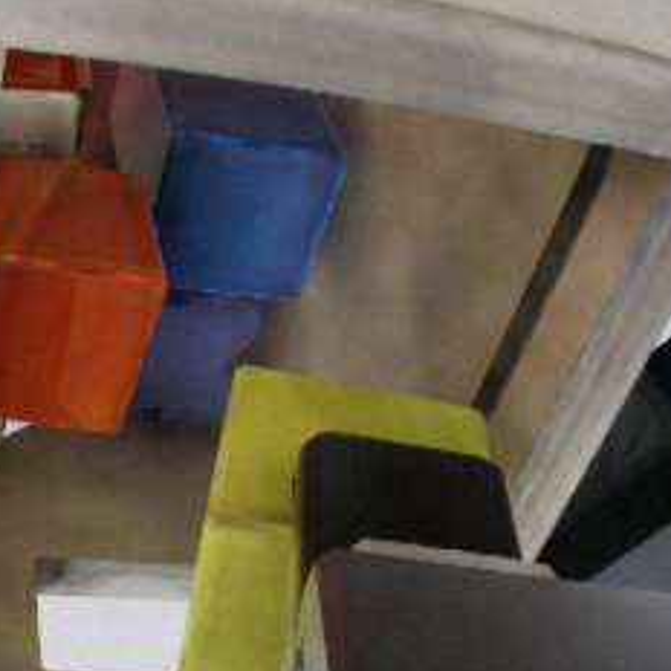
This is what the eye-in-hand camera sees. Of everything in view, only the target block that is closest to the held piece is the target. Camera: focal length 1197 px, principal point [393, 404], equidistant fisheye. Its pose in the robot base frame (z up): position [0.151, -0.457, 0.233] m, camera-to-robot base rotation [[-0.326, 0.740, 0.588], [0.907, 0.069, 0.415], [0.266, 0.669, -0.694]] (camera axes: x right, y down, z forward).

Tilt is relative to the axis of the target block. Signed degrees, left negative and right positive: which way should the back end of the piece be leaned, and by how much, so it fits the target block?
+13.7°

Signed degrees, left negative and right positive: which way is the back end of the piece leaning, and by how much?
-13.7°

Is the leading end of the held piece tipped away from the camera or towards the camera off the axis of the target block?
Away

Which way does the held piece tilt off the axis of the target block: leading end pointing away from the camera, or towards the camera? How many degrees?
Away, 11.3 degrees

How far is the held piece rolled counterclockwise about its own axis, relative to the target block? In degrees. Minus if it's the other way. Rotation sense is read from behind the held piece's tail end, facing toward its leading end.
5.4

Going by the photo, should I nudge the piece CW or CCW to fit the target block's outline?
Nudge it 5.4° CW.

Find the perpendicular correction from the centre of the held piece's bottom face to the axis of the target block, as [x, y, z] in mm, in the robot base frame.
[1.7, -1.1, 0.0]

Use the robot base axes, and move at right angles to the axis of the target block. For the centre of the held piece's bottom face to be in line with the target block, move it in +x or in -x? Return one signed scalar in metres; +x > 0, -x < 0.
0.0017

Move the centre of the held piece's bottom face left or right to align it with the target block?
Left

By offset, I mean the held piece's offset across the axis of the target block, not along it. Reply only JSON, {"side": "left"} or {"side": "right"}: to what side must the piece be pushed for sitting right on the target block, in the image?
{"side": "left"}

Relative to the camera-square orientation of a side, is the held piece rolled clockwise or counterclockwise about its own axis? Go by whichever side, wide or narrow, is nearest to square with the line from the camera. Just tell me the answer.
Clockwise

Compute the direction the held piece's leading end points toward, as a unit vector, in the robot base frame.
[0.05, 0.30, -0.95]

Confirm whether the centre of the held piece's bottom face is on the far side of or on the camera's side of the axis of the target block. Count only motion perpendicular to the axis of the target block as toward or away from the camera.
Camera's side

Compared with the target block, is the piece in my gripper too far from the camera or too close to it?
It's too close to the camera.

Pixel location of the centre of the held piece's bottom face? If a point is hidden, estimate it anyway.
[336, 481]

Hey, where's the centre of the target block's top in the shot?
[241, 223]

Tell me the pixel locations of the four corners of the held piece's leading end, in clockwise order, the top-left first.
[237, 358], [486, 408], [422, 587], [200, 546]

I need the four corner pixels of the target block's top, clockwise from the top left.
[174, 131], [354, 159], [300, 304], [132, 286]

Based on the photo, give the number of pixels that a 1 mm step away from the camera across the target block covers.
5.0

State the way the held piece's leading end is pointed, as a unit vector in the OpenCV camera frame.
[0.00, -0.58, 0.81]

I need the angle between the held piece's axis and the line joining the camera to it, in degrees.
39.3 degrees

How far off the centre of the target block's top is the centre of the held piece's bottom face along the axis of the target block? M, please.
0.0597 m

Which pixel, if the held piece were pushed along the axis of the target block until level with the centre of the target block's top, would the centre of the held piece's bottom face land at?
[250, 215]

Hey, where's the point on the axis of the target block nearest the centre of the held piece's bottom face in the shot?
[324, 490]

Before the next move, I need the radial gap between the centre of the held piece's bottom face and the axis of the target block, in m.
0.0020 m
